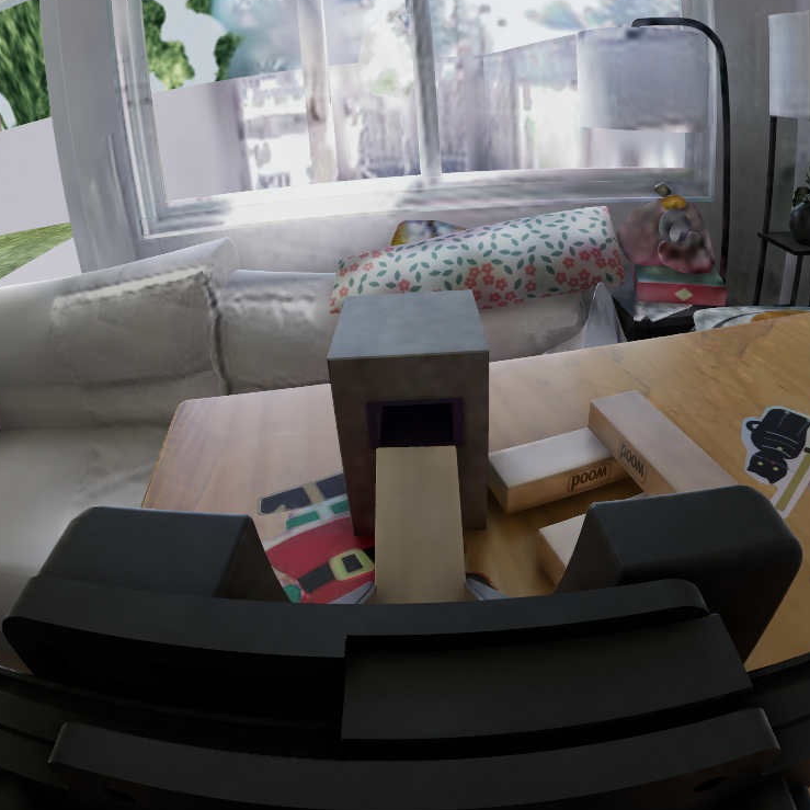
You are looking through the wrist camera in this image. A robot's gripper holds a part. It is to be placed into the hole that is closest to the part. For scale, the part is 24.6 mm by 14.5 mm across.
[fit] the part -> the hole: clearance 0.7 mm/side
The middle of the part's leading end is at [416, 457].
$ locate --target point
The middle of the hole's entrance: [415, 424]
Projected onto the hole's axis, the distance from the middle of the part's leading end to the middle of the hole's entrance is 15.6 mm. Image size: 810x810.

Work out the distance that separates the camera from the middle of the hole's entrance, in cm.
19.4 cm
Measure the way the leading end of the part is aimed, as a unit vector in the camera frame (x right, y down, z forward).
[-0.02, -0.73, 0.68]
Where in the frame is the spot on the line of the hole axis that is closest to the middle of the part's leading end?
[415, 451]
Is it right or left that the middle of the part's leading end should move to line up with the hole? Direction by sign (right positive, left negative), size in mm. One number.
-0.1
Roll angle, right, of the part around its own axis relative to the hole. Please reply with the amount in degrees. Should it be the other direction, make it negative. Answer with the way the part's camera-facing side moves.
2.5
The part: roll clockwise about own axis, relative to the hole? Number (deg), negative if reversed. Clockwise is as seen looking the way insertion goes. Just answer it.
2.5
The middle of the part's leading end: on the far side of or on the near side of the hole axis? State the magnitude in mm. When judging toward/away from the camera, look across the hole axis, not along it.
Far side, 2.3 mm
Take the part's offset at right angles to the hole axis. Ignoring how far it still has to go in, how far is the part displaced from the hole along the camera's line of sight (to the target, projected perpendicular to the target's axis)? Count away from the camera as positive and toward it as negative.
+2.3 mm
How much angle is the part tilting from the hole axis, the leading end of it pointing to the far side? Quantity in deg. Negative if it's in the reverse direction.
-23.8
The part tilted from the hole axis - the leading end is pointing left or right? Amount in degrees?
Left, 1.1 degrees
